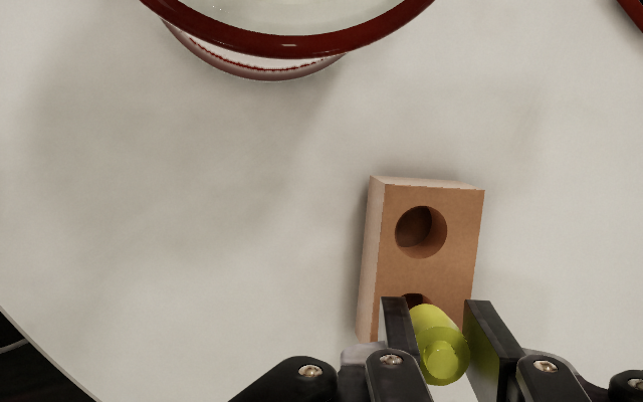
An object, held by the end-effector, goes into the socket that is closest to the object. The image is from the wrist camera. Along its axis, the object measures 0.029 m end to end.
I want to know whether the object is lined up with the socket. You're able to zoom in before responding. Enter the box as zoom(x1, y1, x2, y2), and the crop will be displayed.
zoom(340, 210, 510, 380)
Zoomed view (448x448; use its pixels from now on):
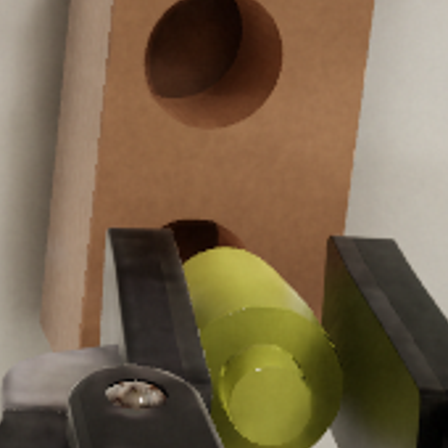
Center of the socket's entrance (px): [188, 286]
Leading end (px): [224, 306]
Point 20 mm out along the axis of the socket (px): [235, 347]
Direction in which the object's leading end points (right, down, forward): [0.03, -0.13, 0.99]
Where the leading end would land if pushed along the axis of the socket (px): [174, 243]
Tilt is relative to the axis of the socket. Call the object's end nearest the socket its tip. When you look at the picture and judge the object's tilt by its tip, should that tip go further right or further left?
The tip should go further left.
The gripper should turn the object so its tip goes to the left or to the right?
So the tip goes to the left.
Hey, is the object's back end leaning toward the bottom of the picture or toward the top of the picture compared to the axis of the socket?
Up
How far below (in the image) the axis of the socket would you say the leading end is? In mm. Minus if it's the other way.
-7
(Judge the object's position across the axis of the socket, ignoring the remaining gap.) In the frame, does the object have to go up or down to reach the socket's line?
It has to go down in the frame.
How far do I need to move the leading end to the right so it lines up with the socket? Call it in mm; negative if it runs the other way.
+2
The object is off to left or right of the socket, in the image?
Left
